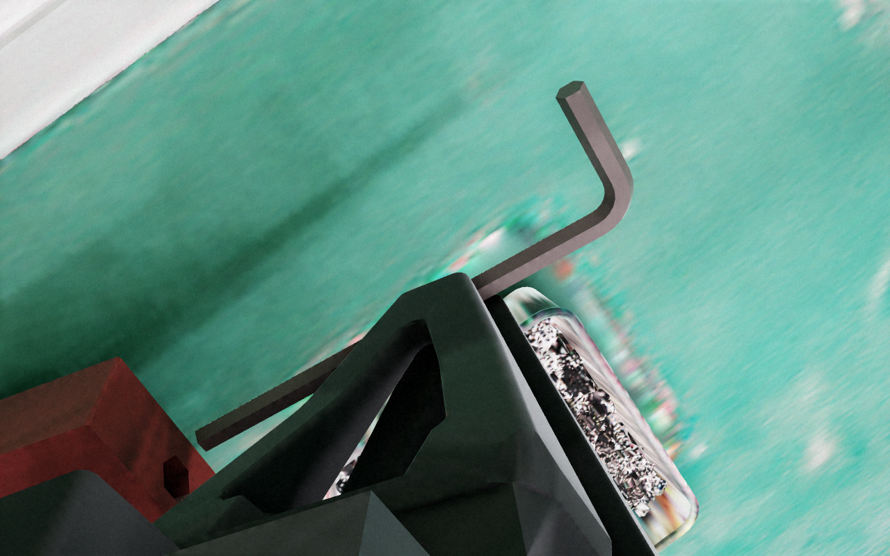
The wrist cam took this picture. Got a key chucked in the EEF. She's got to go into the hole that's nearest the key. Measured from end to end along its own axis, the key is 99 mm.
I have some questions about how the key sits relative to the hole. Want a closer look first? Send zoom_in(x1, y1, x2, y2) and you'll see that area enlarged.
zoom_in(120, 346, 330, 556)
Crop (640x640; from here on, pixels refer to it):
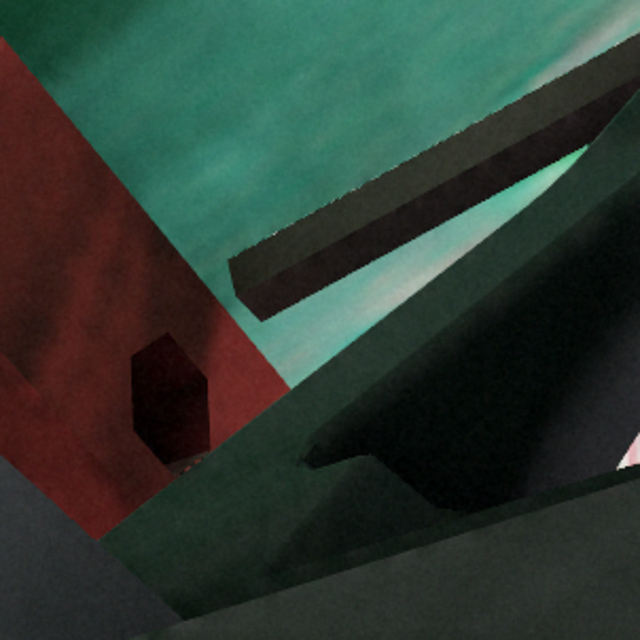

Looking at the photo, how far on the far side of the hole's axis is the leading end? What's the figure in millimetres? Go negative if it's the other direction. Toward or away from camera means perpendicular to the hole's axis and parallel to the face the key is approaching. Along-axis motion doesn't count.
2.0

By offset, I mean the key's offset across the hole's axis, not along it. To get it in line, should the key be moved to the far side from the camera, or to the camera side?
To the camera side, 2.0 mm.

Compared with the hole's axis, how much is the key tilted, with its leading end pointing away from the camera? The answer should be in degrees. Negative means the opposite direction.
-3

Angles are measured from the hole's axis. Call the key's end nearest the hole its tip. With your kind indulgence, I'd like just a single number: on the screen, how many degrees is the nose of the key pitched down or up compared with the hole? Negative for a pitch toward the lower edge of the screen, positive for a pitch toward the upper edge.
-10°

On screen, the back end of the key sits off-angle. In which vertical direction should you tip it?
Down
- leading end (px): [252, 286]
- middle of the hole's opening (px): [171, 404]
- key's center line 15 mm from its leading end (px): [440, 182]
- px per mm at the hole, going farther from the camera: 8.7
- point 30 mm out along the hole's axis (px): [571, 273]
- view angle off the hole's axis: 57 degrees
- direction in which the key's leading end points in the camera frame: [-0.86, 0.48, 0.18]
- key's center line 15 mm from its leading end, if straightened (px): [449, 219]
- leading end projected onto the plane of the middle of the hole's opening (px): [163, 316]
